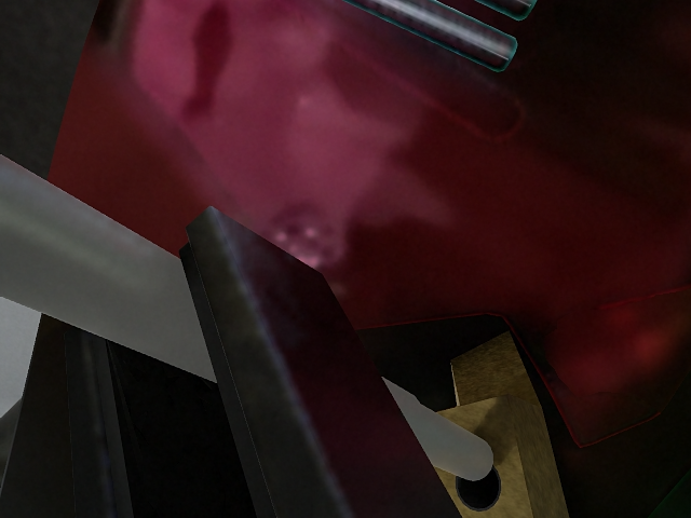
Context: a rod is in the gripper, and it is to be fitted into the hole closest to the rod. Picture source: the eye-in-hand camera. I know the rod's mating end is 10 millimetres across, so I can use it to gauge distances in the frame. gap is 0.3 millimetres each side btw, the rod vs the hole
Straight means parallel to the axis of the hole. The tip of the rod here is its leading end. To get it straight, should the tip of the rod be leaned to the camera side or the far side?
Lean it 4° to the camera side.
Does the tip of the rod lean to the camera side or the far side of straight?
It leans to the far side, by 4°.
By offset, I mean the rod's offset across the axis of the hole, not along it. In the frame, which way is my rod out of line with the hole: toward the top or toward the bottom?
top
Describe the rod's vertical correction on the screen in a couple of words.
Move it down
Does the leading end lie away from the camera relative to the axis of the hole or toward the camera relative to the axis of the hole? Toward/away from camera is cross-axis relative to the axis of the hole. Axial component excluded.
Away
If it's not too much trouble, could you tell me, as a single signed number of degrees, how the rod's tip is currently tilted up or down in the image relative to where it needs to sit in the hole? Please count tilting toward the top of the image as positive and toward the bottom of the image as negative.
-6°
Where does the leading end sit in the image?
(474, 459)
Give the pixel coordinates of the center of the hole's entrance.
(477, 483)
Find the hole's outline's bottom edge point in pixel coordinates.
(475, 508)
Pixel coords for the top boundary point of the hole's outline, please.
(479, 459)
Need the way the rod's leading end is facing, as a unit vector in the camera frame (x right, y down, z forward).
[0.56, 0.45, 0.69]
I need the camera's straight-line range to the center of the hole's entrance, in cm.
14.0 cm
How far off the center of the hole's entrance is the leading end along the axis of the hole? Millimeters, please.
1 mm
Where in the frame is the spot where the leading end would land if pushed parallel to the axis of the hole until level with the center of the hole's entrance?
(476, 459)
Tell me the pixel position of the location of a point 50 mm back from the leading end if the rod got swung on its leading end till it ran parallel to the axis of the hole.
(338, 428)
